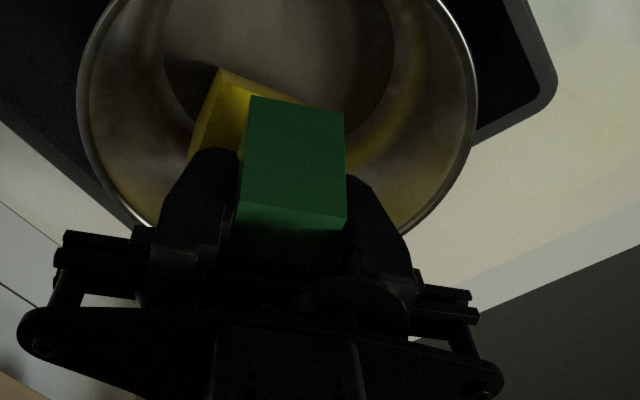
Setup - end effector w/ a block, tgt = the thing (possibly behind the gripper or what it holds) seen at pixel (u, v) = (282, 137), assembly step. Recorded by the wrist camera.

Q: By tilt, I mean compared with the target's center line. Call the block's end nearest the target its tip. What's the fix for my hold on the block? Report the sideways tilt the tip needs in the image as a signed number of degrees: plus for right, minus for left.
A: -4°
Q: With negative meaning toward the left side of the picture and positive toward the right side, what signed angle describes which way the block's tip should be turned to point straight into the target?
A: -4°
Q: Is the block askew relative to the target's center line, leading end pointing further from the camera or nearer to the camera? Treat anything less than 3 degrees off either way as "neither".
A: Nearer
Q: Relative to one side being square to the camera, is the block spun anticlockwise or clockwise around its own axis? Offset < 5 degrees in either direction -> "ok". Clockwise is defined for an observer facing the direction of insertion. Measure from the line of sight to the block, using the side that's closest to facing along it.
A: Clockwise
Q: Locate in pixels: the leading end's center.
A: (283, 150)
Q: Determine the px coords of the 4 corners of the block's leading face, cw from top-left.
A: (251, 94), (343, 113), (310, 197), (230, 183)
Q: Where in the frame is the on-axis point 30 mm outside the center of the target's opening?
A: (284, 198)
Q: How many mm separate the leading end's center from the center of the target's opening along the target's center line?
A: 6.6 mm
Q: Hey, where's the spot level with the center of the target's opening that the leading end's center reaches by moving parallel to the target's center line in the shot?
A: (283, 138)
